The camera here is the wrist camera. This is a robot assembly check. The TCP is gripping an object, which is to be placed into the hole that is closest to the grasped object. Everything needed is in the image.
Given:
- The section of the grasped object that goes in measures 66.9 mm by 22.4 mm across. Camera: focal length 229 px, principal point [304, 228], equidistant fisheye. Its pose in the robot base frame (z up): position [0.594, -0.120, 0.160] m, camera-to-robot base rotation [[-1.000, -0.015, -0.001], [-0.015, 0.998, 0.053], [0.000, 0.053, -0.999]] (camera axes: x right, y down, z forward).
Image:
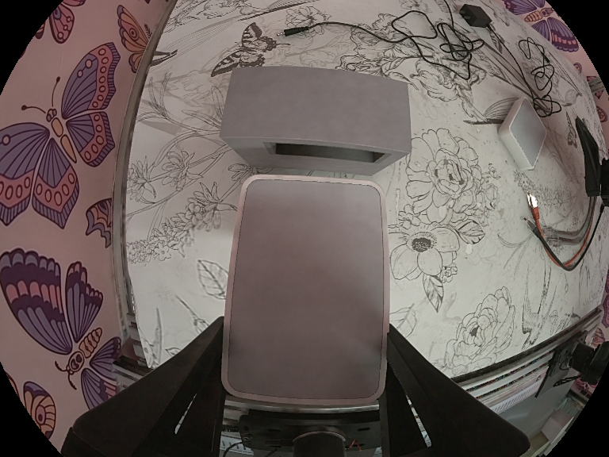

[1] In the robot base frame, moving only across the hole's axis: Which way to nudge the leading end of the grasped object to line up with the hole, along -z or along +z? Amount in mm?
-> Can't tell exactly from this view: probably between 36 mm -z and 26 mm -z. I'd look again from closer, or from another side.
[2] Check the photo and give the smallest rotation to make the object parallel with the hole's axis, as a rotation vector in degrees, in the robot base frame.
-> [-22, 1, -1]
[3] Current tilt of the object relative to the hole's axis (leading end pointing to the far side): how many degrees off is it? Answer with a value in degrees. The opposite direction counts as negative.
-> 22
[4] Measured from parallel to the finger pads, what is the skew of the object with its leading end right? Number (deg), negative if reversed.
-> 1
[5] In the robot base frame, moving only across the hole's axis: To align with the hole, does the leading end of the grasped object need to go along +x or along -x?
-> -x
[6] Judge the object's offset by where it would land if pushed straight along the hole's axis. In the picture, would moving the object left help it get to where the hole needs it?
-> No
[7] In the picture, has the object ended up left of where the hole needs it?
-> Yes
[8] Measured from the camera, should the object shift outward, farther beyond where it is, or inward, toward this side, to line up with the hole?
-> Outward
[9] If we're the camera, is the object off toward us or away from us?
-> toward us
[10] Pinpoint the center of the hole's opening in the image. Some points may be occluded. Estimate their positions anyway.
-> [326, 152]
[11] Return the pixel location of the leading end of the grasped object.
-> [313, 187]
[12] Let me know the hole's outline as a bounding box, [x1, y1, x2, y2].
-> [269, 142, 385, 162]
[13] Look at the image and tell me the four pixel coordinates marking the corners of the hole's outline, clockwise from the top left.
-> [269, 142], [385, 153], [373, 162], [275, 154]
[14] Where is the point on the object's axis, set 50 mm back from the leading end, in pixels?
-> [308, 289]
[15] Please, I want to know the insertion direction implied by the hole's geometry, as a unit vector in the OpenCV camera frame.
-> [0.07, -1.00, -0.05]
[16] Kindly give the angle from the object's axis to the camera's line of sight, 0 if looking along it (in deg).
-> 61 degrees
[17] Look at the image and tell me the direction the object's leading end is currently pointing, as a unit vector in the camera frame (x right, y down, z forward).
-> [0.06, -0.94, 0.32]
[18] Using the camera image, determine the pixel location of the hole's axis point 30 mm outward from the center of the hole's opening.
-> [323, 197]
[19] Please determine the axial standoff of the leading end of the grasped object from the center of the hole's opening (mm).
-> 28 mm
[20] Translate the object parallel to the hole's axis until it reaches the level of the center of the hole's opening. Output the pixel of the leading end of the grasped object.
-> [317, 135]
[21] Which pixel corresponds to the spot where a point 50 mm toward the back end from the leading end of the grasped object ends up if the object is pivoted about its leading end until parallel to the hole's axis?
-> [306, 284]
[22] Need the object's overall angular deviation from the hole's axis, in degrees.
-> 22 degrees
